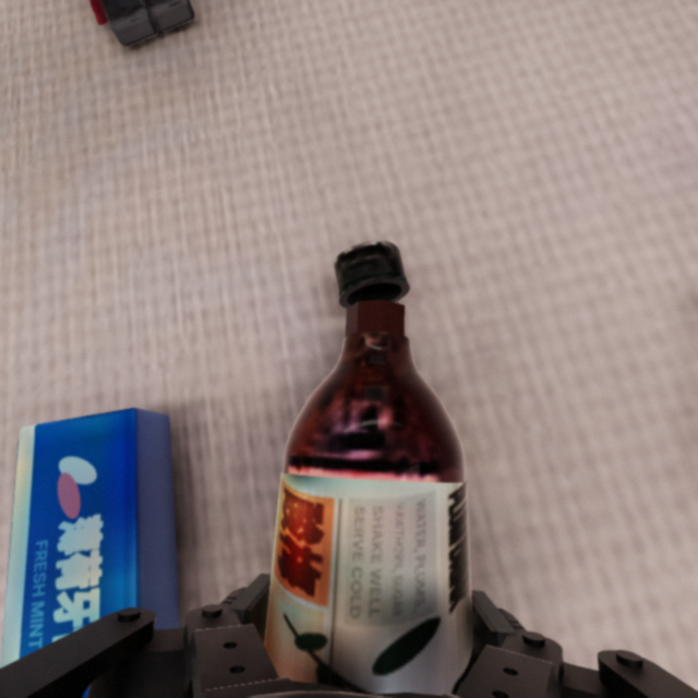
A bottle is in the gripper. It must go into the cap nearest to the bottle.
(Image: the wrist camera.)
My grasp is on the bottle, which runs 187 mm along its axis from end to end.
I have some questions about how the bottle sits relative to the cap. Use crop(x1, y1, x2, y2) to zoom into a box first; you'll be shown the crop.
crop(190, 180, 540, 530)
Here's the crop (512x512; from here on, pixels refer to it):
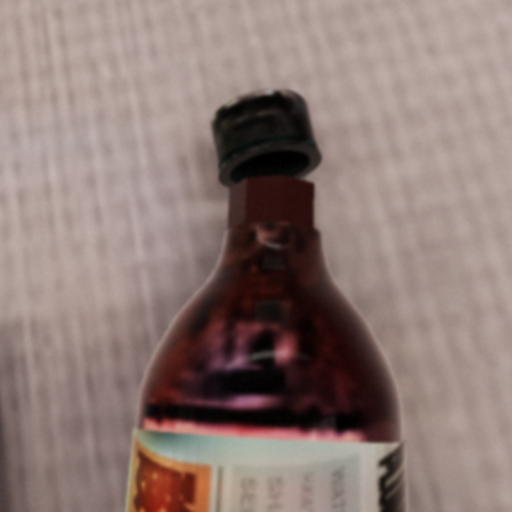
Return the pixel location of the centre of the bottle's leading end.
[274, 191]
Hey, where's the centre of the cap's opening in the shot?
[270, 169]
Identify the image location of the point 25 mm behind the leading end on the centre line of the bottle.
[272, 284]
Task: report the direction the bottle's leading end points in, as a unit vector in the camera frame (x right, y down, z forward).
[0.05, -0.96, 0.27]
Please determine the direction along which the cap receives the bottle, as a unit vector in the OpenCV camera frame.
[-0.18, -0.95, 0.27]
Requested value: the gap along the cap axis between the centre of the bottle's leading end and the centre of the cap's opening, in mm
10.1
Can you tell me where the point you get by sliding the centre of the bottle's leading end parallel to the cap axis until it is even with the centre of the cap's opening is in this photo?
[267, 156]
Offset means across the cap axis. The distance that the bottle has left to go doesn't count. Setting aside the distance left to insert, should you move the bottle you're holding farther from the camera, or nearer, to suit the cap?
Farther
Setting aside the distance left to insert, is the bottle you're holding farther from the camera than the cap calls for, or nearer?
Nearer
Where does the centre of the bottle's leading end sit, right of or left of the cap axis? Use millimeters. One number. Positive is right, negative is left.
0.0
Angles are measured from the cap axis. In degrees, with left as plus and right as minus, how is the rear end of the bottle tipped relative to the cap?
+13°
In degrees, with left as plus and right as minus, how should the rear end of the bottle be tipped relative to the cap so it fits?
-13°
